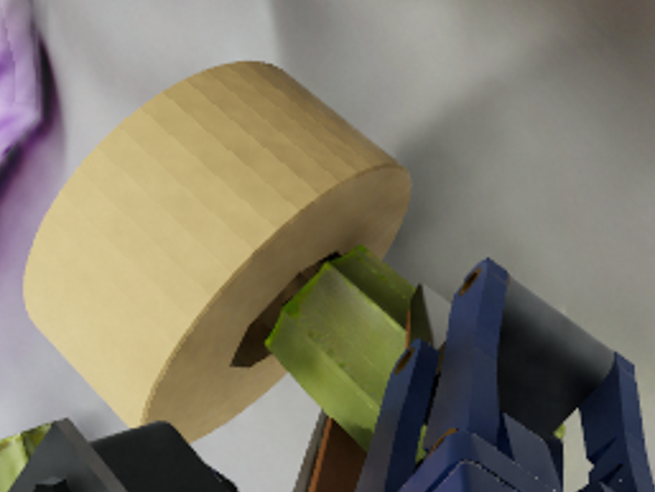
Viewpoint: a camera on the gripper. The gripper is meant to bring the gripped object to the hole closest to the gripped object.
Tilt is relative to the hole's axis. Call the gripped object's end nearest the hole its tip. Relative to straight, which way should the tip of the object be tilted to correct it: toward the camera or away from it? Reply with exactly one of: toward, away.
toward

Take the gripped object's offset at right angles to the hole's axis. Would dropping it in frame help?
Yes
